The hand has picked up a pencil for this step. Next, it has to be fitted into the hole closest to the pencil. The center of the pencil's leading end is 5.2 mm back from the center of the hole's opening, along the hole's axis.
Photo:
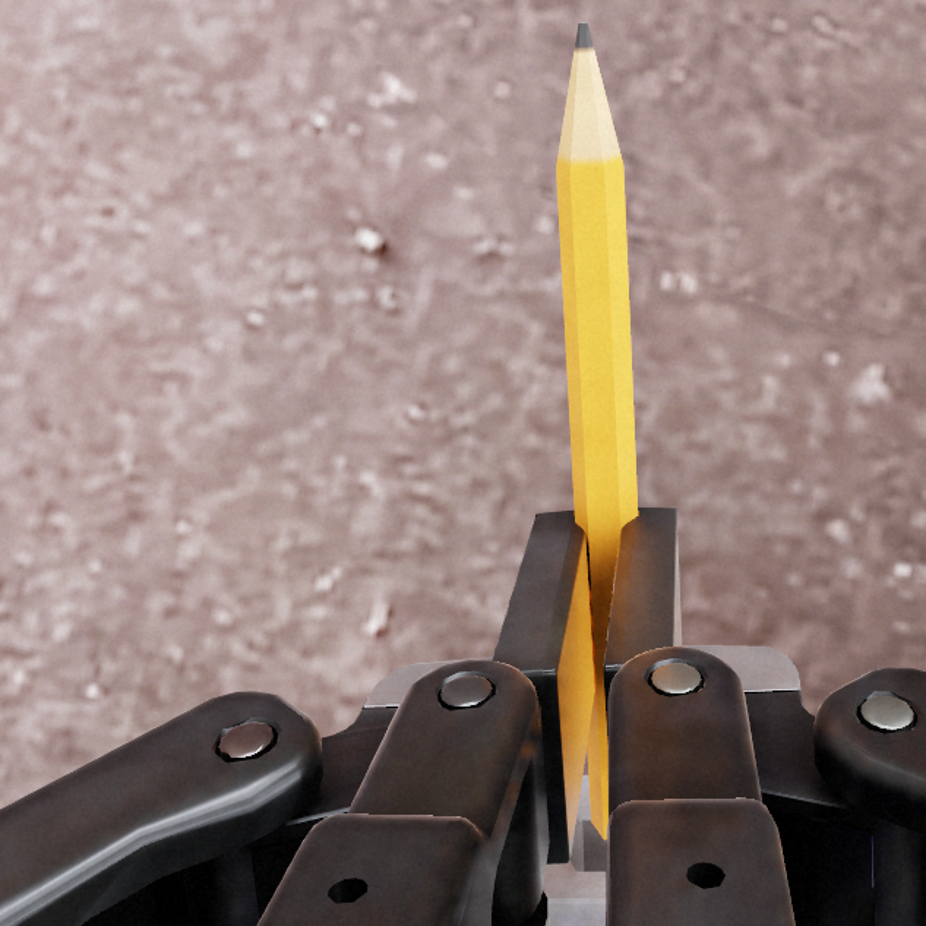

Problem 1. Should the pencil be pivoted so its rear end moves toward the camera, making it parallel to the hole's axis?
Yes
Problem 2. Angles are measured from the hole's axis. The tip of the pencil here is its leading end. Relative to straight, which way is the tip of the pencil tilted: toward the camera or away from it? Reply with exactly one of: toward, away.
toward
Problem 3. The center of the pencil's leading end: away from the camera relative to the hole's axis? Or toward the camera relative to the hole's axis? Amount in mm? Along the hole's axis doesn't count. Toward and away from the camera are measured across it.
Toward, 2 mm
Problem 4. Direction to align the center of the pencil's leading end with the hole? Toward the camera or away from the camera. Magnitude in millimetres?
Away, 2 mm
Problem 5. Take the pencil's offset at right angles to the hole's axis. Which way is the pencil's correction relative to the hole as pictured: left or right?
Left
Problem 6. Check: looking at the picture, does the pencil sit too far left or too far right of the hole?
Too far right
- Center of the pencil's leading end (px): (620, 820)
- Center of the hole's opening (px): (598, 845)
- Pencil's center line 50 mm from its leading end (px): (603, 464)
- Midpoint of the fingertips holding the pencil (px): (611, 584)
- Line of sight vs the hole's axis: 48°
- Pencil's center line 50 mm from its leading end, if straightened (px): (612, 469)
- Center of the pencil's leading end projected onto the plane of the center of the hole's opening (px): (621, 854)
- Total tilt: 2°
